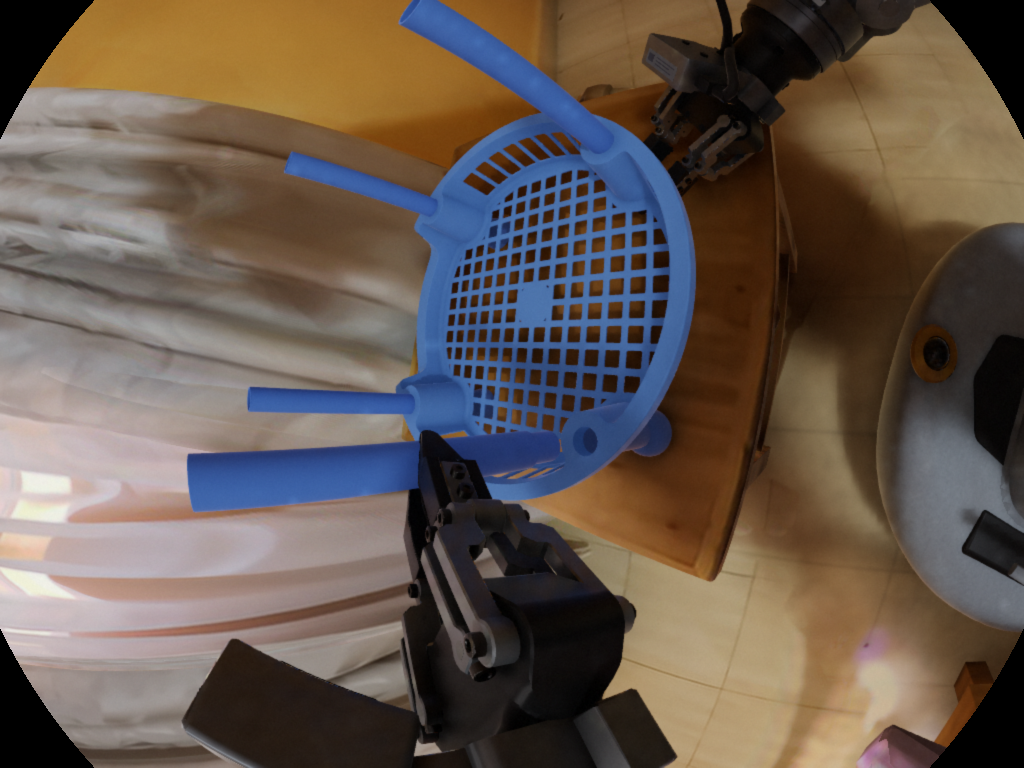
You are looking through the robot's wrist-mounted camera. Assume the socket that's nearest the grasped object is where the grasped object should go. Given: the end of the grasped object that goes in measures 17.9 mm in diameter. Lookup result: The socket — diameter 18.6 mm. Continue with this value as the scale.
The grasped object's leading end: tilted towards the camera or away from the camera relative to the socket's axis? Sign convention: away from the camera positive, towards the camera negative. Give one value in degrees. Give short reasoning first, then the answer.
If it were straight, the grasped object would be seen about 39° from end-on
It's seen about 43° from end-on
Its tail end leans 43 - 39 = 4° away from the camera, so its leading end points towards the camera
Answer: -4

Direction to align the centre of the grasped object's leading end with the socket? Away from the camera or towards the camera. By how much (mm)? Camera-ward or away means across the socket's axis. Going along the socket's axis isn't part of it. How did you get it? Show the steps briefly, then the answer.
Leading end at (549, 445), socket at (584, 441)
Gap along the axis ≈ 29.5 mm
Pushed straight in, it lands at (578, 442)
Its miss has a component of 6.5 px away from the camera
Scale that way ≈ 1.29 px/mm
Offset = 6.5 / 1.29 = 5.0 mm
Answer: Towards, 5.0 mm
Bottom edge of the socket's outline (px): (586, 456)
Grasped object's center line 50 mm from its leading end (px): (482, 455)
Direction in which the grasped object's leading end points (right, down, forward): [0.74, 0.01, 0.67]
